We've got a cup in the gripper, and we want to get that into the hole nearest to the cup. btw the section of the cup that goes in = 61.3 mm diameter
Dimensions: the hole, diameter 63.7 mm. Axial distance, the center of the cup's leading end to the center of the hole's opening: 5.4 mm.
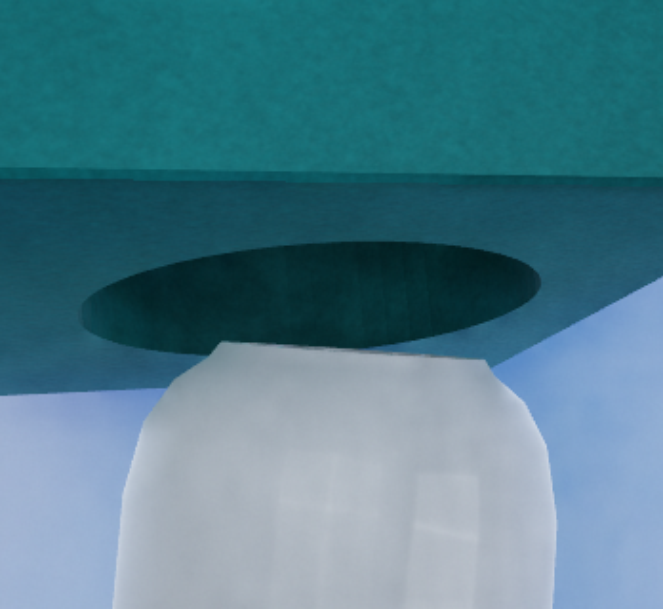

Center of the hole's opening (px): (315, 310)
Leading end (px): (353, 350)
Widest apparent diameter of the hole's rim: 466 px
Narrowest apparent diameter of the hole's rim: 110 px
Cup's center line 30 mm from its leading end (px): (339, 558)
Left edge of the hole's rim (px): (84, 328)
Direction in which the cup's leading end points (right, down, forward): [0.07, -1.00, 0.04]
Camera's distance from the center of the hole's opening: 14.2 cm
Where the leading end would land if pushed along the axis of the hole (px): (350, 314)
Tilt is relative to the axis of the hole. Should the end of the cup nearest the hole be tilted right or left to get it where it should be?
left
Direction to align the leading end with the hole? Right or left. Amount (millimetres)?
Left, 5.0 mm
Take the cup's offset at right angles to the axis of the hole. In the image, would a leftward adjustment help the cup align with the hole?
Yes
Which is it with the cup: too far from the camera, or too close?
Too far from the camera, 4.5 mm.
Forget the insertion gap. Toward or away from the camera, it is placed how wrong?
Too far away from the camera
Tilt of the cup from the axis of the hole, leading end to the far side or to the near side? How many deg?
Near side, 12°
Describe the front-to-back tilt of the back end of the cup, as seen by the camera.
Leaning away from the camera
